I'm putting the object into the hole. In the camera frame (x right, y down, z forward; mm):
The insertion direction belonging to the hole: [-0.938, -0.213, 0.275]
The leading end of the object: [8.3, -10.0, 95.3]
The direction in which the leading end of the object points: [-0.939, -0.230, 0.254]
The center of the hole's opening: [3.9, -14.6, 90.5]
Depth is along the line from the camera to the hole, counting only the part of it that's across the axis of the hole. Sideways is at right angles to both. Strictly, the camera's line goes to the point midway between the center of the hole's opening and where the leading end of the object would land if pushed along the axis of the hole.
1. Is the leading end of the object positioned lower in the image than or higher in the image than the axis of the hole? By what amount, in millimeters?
4.3 mm lower

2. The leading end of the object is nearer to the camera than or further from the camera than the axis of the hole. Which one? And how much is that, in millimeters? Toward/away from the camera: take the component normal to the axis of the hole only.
5.4 mm further

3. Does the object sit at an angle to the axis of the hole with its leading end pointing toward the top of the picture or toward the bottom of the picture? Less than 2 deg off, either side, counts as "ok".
ok

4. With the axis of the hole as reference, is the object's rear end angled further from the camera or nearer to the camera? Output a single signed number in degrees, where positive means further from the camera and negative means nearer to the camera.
1
